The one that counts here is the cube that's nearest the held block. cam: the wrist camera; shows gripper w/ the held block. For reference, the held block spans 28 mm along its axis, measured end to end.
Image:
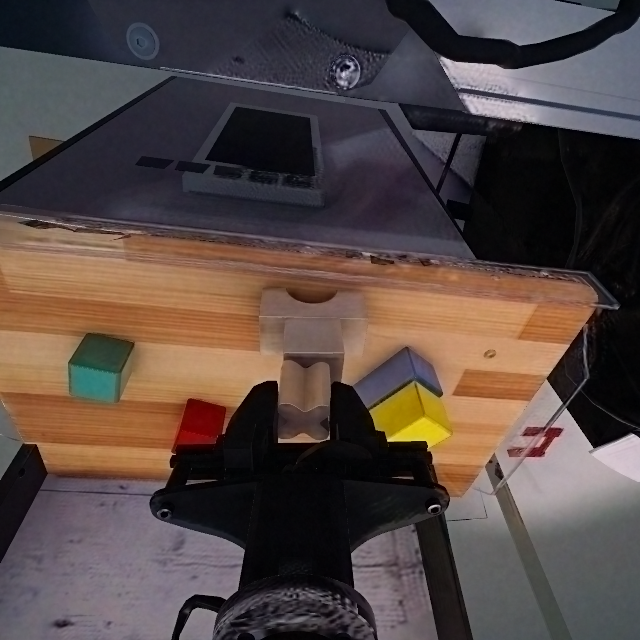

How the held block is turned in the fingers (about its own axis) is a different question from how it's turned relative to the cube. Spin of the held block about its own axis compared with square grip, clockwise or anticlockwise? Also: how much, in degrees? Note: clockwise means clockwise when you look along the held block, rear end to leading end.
Clockwise, 4°
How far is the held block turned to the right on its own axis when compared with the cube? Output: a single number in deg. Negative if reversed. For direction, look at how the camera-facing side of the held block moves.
1
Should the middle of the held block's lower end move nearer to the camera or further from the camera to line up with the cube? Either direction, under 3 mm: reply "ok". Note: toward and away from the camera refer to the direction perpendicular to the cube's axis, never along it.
ok
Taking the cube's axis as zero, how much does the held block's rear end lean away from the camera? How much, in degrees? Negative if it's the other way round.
-2
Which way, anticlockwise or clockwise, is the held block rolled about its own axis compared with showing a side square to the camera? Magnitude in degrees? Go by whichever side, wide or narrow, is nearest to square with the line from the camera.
Clockwise, 2°
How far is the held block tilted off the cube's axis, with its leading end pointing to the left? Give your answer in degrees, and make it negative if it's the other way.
-1
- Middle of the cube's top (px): [313, 374]
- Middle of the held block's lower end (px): [304, 378]
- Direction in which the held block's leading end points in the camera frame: [-0.02, -0.59, 0.81]
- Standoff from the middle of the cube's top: 3.3 mm
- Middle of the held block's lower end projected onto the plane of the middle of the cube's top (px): [304, 373]
